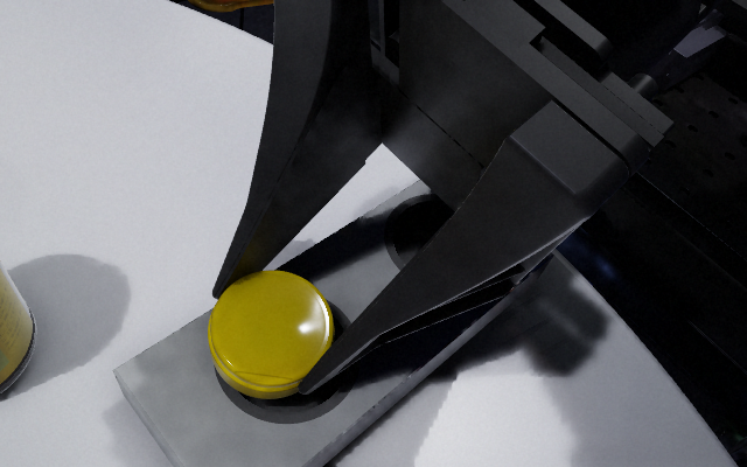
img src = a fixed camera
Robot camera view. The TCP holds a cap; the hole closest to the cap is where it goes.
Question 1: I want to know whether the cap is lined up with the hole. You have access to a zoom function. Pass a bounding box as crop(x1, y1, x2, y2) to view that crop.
crop(110, 207, 370, 467)
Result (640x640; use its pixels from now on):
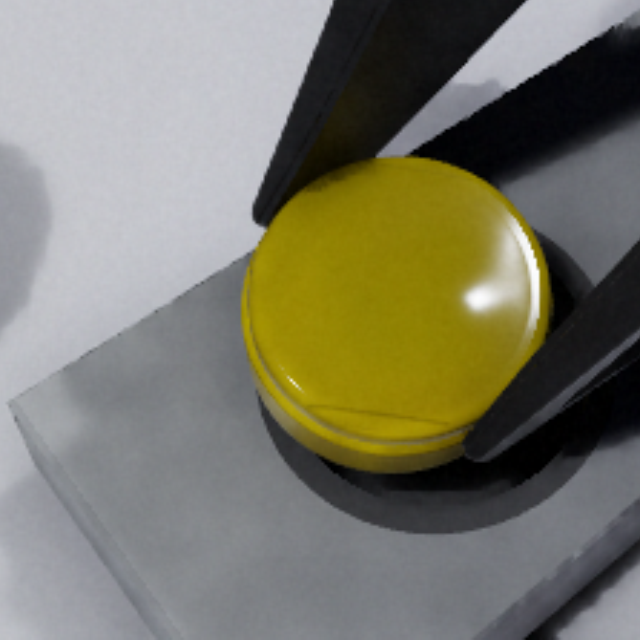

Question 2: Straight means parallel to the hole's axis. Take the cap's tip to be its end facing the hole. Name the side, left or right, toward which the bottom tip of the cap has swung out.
left

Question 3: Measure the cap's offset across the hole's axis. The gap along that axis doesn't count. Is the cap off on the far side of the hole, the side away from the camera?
Yes

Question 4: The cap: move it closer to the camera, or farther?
Closer

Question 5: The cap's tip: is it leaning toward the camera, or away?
away

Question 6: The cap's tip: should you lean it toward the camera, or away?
toward

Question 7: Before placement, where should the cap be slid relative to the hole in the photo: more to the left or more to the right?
It should be slid more to the right.

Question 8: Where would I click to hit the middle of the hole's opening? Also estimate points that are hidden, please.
[440, 357]

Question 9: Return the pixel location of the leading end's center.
[394, 328]

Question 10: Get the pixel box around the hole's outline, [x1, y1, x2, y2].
[282, 225, 591, 505]

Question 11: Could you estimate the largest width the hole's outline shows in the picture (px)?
309

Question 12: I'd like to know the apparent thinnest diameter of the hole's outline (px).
281

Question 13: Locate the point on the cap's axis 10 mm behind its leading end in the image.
[400, 303]

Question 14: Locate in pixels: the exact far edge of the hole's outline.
[448, 224]

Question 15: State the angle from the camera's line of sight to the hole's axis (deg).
26

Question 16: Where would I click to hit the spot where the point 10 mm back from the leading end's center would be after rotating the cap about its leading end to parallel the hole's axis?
[396, 294]

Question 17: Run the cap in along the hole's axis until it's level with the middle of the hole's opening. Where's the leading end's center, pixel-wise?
[394, 341]

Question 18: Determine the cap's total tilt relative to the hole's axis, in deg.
8
